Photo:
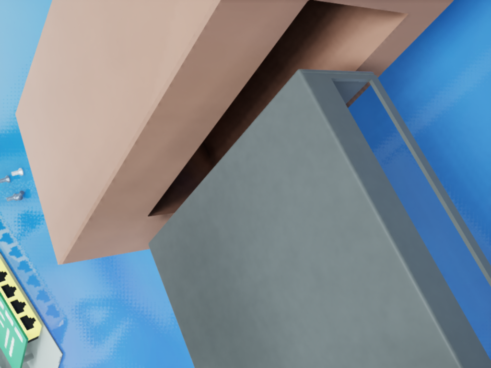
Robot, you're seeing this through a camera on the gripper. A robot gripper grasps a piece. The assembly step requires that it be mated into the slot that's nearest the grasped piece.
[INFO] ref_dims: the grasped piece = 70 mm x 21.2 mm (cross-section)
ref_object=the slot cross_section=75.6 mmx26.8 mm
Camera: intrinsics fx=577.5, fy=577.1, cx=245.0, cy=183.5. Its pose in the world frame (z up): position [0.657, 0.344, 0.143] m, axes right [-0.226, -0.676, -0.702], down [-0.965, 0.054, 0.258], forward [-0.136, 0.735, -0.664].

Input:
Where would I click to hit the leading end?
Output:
(245, 168)

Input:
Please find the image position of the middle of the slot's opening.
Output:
(259, 129)

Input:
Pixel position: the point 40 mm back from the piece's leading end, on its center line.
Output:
(321, 331)

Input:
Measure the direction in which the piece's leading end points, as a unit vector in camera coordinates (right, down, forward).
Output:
[-0.39, -0.85, 0.35]

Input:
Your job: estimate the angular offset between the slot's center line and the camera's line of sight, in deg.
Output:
64°

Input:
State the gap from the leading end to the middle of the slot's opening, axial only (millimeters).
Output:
5.6 mm

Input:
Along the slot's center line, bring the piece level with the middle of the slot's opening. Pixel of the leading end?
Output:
(236, 148)

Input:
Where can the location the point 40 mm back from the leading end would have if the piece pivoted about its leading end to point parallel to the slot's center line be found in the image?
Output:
(318, 332)

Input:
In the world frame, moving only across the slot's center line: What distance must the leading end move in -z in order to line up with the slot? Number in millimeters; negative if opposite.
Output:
+2.1

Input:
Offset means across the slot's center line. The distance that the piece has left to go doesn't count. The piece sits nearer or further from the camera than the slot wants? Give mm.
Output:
Further, 4.0 mm.

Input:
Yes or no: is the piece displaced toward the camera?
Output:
No

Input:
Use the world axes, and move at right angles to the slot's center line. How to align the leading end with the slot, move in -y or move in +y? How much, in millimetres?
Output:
-y, 6.7 mm

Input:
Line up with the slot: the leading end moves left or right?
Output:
Right

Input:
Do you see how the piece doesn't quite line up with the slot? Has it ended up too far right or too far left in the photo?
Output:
It's ended up too far left.

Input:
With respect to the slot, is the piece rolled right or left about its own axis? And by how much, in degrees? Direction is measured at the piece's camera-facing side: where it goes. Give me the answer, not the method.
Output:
Right, 1°

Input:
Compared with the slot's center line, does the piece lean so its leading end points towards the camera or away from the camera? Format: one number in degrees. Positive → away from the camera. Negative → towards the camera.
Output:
-1

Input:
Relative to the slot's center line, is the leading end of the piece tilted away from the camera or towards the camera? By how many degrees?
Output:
Towards, 1°

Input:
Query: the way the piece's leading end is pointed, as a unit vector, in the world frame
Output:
[0.86, 0.48, -0.18]

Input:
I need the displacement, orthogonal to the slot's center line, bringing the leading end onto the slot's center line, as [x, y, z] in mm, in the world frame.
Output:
[3.3, -6.7, -2.1]
